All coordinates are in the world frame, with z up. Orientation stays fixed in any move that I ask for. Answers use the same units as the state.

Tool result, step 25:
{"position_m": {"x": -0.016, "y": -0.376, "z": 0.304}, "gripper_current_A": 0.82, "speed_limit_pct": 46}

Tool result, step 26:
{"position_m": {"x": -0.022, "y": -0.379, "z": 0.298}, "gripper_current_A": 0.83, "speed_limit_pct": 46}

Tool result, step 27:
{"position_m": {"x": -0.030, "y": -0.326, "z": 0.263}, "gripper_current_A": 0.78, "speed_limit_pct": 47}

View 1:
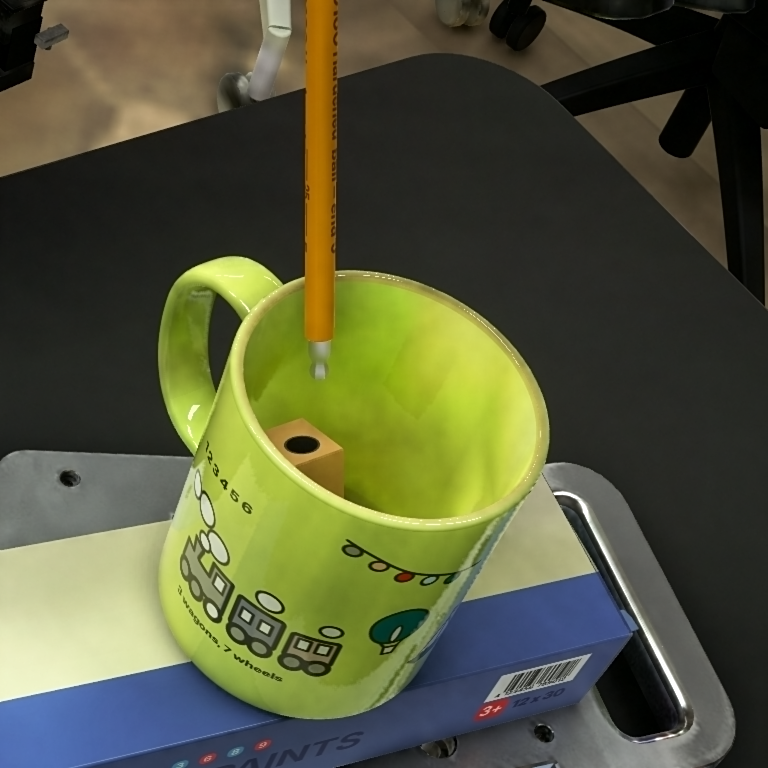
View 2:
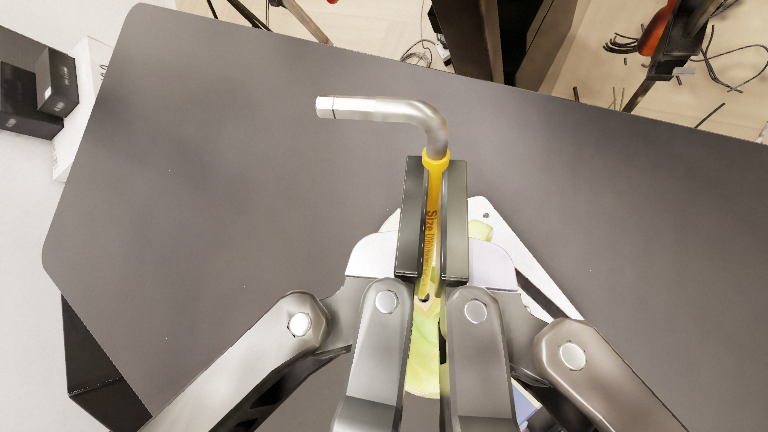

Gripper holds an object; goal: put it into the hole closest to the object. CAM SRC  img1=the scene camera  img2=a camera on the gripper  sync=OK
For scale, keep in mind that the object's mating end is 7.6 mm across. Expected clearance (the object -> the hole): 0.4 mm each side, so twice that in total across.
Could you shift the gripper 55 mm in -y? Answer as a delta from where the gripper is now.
{"x": 0.000, "y": -0.055, "z": 0.000}

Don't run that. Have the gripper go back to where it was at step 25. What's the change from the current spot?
{"x": 0.014, "y": -0.050, "z": 0.041}
